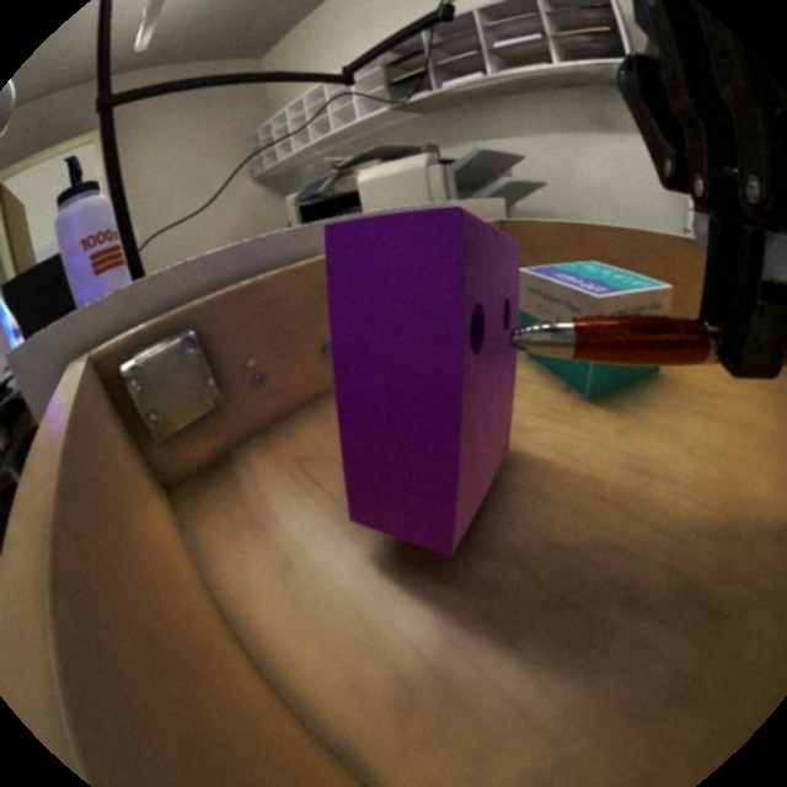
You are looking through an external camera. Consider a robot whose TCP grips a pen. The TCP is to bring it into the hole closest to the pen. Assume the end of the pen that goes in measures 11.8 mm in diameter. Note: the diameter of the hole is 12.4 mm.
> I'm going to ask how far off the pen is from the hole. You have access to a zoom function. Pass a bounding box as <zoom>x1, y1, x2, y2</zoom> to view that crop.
<zoom>390, 190, 700, 500</zoom>
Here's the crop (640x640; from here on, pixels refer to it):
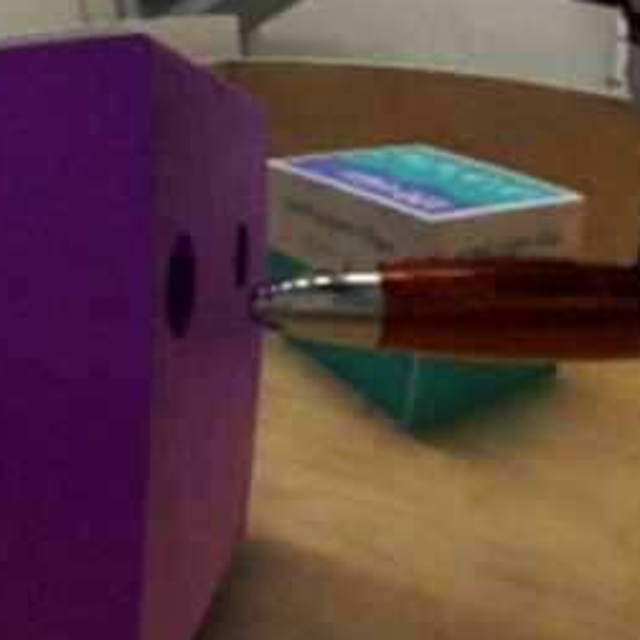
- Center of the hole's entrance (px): [182, 286]
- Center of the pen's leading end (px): [248, 305]
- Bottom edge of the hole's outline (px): [178, 340]
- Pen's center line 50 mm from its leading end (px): [621, 313]
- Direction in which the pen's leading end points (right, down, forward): [-0.96, 0.00, 0.29]
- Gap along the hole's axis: 7 mm
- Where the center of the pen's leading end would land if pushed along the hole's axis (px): [191, 300]

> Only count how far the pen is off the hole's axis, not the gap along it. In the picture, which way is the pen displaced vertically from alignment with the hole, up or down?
Down

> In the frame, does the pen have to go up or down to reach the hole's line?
It has to go up in the frame.

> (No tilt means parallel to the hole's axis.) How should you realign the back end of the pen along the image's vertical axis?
Tilt it down

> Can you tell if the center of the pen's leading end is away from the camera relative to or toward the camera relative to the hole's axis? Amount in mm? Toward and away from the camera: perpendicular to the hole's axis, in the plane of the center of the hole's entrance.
Away, 4 mm

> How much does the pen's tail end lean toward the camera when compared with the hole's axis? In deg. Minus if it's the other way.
-12.9

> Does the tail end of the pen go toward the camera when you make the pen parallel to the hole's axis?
Yes
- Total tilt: 14.1 deg
